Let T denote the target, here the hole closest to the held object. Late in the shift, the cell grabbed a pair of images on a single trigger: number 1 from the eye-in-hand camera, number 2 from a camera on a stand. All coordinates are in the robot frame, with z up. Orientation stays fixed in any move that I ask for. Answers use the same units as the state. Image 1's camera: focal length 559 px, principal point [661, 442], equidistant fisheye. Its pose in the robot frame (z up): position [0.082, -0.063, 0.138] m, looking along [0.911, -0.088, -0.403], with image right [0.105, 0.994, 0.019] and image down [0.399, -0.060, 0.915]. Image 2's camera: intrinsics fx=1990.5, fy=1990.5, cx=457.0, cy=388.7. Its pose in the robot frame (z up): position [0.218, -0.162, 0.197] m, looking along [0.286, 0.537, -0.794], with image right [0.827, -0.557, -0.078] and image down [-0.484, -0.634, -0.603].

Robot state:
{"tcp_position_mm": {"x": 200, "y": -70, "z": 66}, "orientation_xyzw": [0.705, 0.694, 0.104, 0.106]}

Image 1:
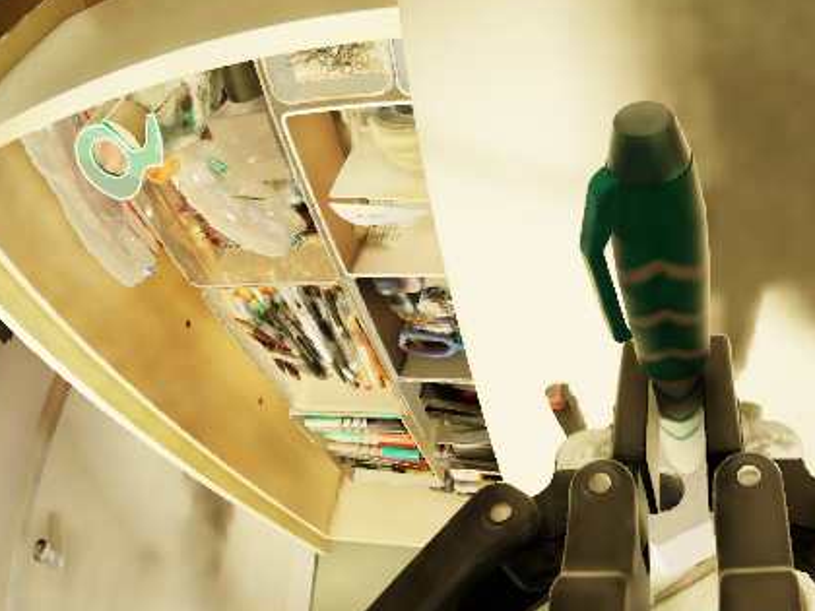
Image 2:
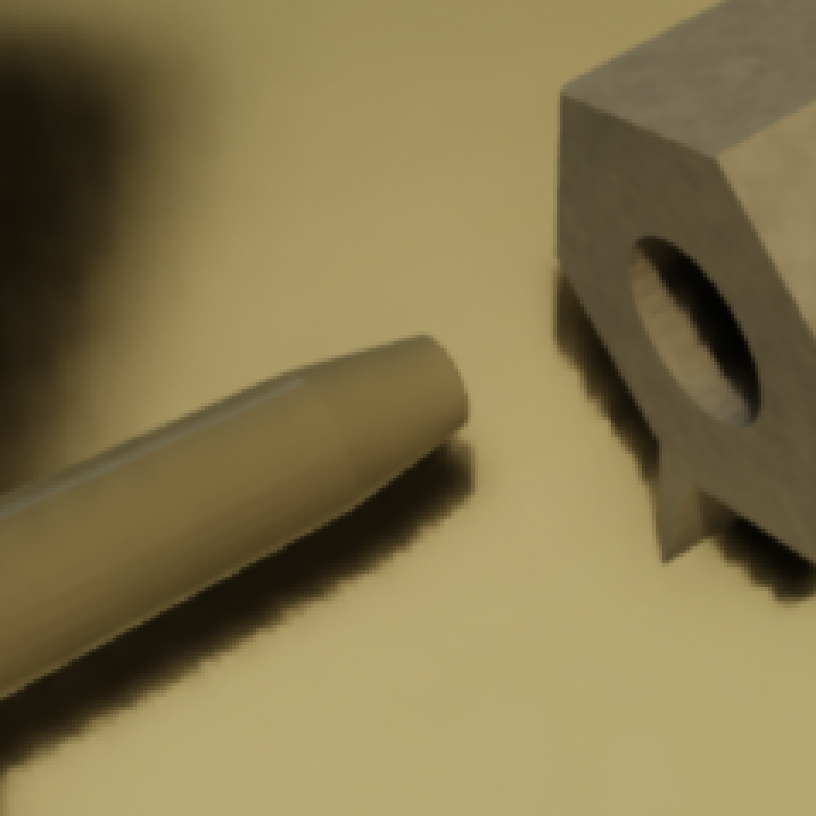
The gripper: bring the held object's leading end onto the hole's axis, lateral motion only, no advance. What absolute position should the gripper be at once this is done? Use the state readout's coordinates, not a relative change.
{"x": 200, "y": -81, "z": 70}
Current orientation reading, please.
[0.705, 0.694, 0.104, 0.106]
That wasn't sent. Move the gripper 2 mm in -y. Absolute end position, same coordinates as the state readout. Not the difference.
{"x": 200, "y": -72, "z": 66}
